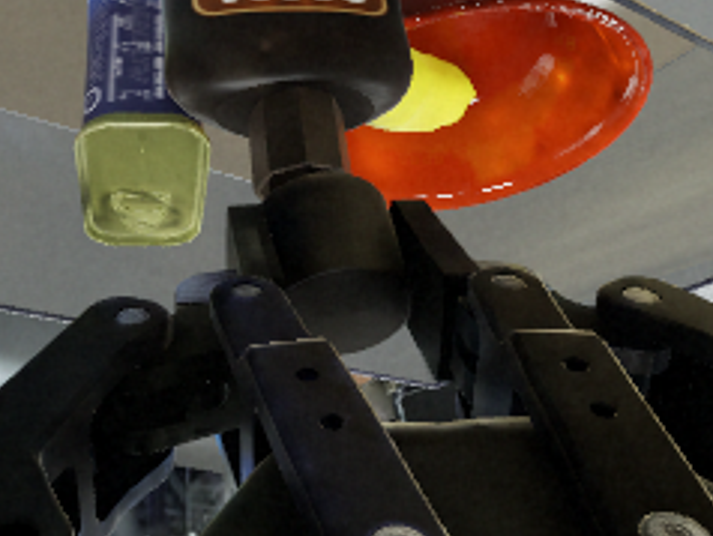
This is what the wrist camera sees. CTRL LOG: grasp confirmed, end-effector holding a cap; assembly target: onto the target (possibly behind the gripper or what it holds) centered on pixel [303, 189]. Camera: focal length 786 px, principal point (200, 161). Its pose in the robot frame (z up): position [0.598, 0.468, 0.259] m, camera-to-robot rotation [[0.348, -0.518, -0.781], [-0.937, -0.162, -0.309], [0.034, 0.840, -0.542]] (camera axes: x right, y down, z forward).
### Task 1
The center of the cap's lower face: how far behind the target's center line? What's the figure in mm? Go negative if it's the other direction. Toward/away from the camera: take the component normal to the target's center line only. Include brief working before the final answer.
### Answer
Leading end at (319, 220), target at (303, 189)
Gap along the axis ≈ 17.9 mm
Pushed straight on, it lands at (310, 153)
Its miss has a component of 35.2 px toward the viewer
Scale that way ≈ 2.14 px/mm
Offset = 35.2 / 2.14 = 16.4 mm
Final answer: -16.4
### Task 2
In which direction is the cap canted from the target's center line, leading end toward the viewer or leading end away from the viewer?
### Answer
away
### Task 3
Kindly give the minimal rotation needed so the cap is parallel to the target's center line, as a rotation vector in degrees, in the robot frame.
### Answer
[4, -14, 0]
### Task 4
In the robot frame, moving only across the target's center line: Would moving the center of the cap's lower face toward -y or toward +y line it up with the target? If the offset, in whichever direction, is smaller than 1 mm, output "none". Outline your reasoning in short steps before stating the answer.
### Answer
Move to the right ≈ -2.7 mm, along [0.51, -0.86, 0.00]
Move away from the viewer ≈ 16.5 mm, along [-0.86, -0.51, 0.00]
y: -2.7 × -0.86 + 16.5 × -0.51 = -6.1 mm
Final answer: -y
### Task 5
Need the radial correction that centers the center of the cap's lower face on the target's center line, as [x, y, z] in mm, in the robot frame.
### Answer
[-15.6, -6.0, 0.0]
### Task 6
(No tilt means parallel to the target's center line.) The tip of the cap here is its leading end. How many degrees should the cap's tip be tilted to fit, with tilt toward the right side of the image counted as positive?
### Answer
3°
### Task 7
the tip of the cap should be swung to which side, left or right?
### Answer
right
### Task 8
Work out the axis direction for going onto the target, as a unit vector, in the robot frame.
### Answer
[0.00, 0.00, -1.00]
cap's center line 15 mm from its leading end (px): (330, 272)
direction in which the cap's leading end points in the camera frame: [-0.04, -0.68, 0.73]
